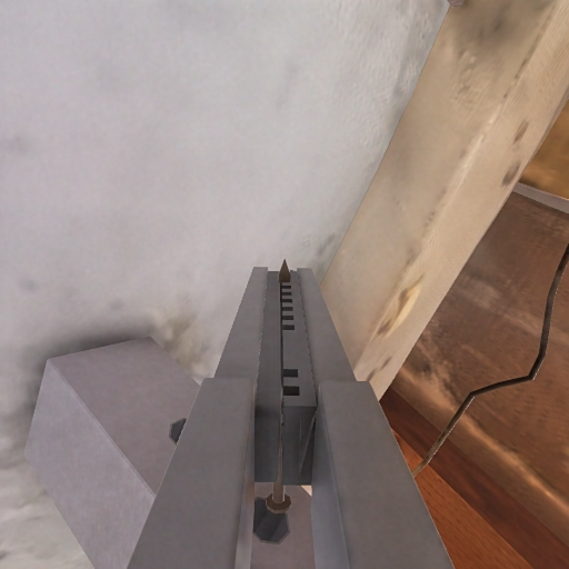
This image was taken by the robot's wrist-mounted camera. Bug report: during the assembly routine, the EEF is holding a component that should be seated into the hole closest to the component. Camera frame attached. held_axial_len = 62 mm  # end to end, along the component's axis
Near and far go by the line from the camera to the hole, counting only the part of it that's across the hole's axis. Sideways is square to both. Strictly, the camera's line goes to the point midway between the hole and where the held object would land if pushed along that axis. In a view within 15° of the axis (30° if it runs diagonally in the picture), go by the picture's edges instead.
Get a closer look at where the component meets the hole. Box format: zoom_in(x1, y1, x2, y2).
zoom_in(200, 359, 410, 569)
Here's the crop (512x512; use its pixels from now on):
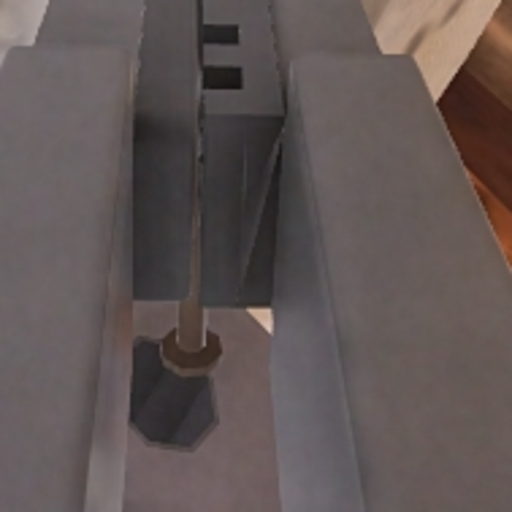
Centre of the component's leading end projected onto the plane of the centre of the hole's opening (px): x=168, y=392

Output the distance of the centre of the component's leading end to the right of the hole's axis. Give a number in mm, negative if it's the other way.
+0.4
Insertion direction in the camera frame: [-0.40, 0.85, 0.34]
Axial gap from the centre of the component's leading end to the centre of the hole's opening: 6.1 mm
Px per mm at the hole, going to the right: 10.0
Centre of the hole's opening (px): x=164, y=391
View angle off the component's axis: 51.1°
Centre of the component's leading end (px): x=191, y=354

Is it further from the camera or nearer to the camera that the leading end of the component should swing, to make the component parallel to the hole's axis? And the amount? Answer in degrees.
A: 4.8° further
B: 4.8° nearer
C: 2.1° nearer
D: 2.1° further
D

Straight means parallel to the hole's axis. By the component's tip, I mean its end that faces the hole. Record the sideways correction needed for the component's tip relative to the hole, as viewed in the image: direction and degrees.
Left, 25.2°
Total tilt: 25.3°
